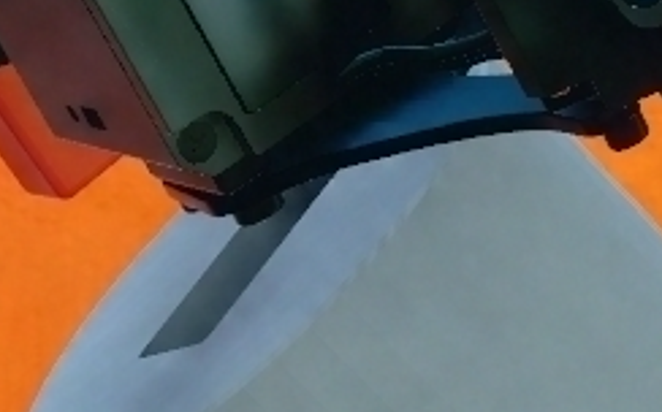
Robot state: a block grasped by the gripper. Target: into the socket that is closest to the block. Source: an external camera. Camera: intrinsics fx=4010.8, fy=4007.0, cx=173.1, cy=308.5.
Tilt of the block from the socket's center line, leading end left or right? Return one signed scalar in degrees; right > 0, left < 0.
-9
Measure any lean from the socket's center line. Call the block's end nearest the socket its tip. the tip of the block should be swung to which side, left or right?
right
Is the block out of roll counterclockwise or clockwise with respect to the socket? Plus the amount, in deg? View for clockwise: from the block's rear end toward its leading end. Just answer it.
clockwise, 13 degrees
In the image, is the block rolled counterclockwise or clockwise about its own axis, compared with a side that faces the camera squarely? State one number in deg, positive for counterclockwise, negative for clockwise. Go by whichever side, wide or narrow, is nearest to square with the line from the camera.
15
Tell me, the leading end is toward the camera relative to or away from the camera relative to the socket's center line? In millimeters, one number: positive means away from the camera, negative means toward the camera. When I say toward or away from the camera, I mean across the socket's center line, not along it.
1.4
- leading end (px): (134, 131)
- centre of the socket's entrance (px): (243, 255)
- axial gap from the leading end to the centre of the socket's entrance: 21.4 mm
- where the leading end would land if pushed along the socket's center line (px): (248, 246)
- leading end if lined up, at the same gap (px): (129, 140)
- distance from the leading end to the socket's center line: 1.9 mm
